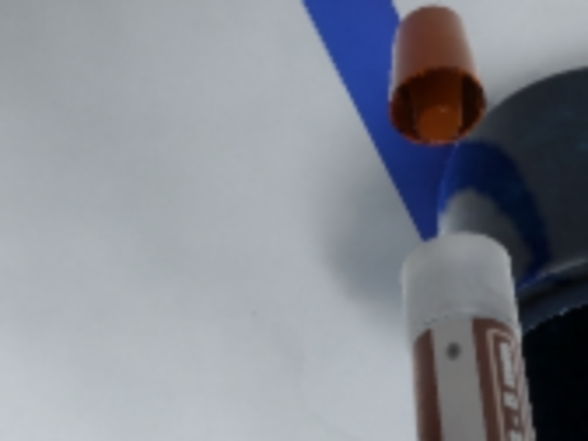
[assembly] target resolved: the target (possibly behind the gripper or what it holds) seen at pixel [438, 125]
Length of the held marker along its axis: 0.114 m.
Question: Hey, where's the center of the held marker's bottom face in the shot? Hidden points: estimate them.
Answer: (454, 268)

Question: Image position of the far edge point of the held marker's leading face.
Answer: (458, 301)

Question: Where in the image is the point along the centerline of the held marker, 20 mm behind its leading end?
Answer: (466, 365)

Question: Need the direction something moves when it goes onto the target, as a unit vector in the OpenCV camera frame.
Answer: [0.03, -0.82, 0.58]

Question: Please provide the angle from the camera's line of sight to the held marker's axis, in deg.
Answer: 50.1

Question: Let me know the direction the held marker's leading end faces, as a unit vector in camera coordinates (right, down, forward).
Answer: [0.00, -0.86, 0.51]

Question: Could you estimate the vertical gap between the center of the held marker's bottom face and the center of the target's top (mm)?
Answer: 43.0

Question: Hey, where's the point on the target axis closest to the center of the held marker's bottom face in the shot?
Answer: (454, 288)

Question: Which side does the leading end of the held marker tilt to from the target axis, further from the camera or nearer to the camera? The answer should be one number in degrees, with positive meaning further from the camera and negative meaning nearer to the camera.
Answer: -4.6

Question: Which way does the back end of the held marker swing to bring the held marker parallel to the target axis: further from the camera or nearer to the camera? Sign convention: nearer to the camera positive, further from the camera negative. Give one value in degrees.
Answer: 4.6

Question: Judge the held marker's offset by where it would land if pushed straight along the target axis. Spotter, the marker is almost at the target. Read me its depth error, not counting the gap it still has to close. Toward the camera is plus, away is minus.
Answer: +4.8 mm

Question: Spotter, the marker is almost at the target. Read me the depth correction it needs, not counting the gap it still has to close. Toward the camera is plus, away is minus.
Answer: -4.8 mm
